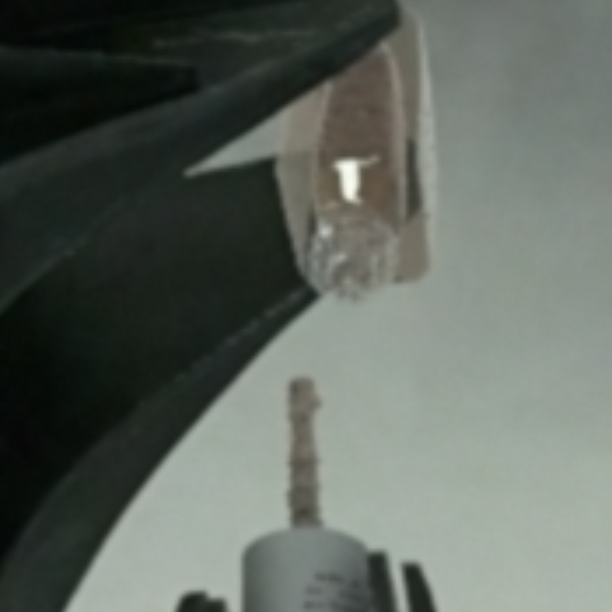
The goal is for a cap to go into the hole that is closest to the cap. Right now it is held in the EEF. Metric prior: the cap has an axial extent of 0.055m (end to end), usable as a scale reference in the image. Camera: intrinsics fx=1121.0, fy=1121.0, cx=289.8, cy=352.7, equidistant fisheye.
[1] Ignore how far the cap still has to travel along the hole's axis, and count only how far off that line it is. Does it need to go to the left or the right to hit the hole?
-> right
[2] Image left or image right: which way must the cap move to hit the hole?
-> Image right
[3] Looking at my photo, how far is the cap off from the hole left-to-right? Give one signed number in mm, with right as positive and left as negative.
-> -5.3 mm
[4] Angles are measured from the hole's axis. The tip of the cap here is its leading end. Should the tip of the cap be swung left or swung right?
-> It should be swung right.
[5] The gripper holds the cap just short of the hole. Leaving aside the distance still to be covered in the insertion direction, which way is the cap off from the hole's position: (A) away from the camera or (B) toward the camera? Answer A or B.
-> A
